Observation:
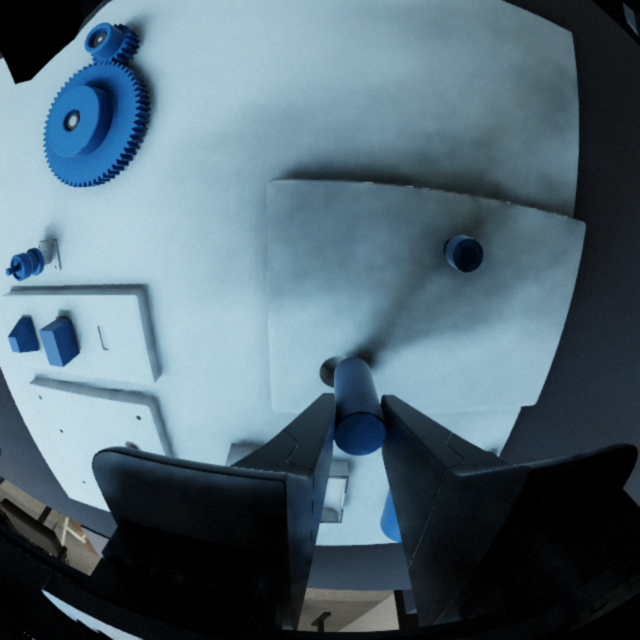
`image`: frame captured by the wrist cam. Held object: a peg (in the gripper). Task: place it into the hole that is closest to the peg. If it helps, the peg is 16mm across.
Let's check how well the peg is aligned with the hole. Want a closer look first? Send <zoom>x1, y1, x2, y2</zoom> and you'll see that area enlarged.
<zoom>270, 310, 450, 490</zoom>
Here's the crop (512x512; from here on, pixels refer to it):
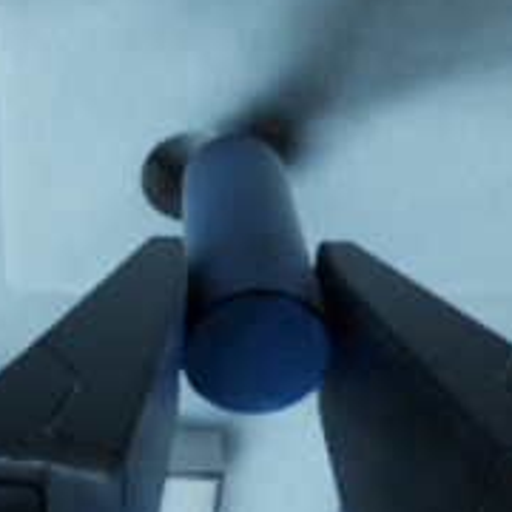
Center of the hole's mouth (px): (194, 178)
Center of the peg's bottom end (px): (234, 182)
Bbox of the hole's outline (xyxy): [141, 132, 248, 221]
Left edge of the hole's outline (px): (141, 185)
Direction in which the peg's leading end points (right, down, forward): [0.04, -0.22, 0.98]
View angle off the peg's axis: 22 degrees
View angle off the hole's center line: 32 degrees
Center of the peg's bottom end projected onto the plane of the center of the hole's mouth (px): (232, 170)
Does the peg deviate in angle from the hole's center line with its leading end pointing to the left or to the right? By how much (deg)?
1 degree right
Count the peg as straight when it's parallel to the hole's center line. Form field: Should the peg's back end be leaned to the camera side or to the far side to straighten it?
The back end should be leaned 10° to the far side.
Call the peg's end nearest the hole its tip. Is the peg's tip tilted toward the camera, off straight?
No.
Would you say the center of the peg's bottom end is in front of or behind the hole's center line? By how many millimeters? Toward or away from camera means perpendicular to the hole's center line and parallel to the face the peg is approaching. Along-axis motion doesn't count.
0.6 mm in front
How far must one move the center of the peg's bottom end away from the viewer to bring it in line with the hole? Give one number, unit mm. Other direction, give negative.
+0.6
